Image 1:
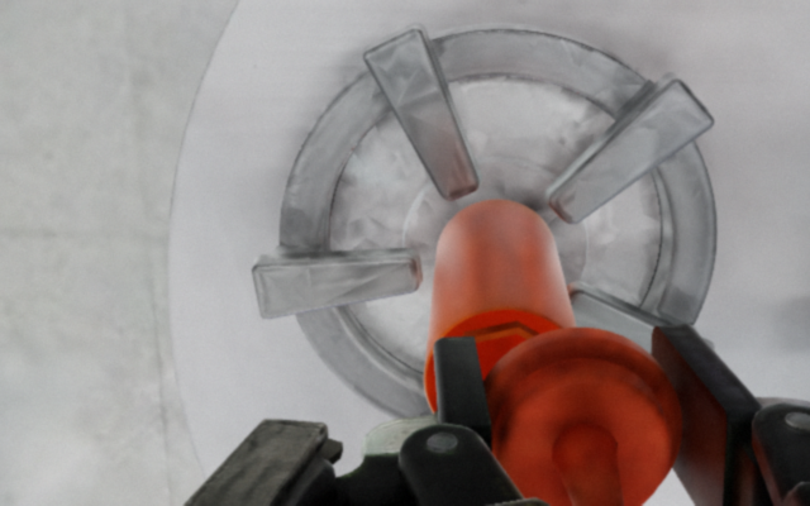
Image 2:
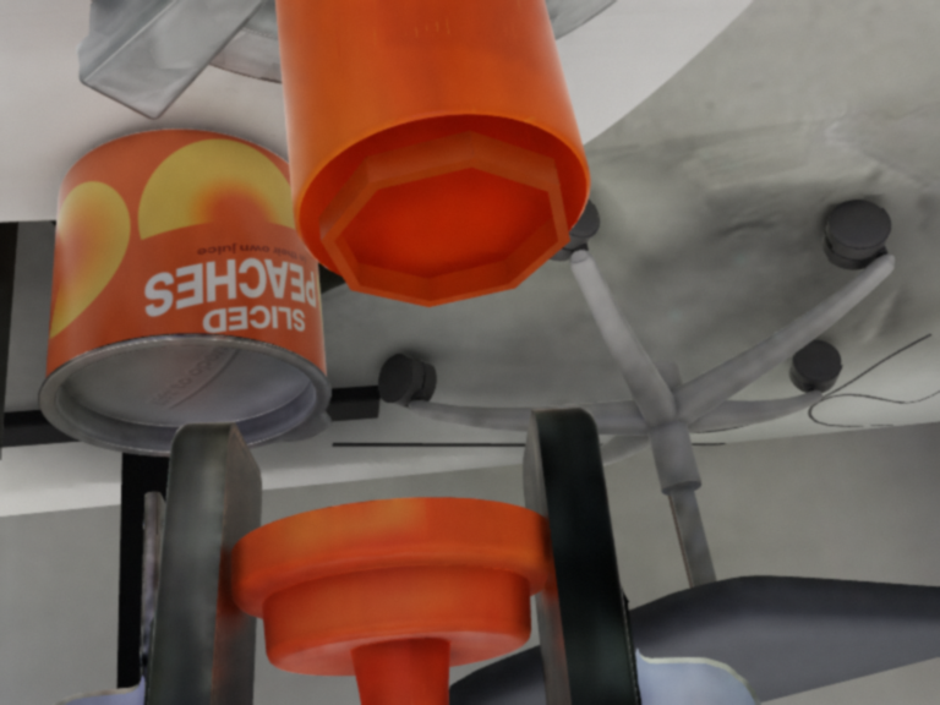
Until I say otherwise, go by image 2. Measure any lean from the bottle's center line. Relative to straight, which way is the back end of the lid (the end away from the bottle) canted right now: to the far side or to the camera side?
Far side
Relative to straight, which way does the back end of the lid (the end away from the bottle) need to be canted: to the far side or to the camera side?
Camera side
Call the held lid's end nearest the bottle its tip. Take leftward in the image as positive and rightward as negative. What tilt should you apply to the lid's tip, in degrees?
3°
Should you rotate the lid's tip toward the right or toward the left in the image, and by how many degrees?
Toward the left, 3°
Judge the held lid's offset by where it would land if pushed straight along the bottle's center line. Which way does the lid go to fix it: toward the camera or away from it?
Toward the camera, 11 mm.
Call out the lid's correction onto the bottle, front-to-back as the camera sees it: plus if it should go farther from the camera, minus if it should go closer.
-11 mm
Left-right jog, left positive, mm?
-10 mm
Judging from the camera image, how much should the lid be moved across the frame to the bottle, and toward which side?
10 mm toward the right
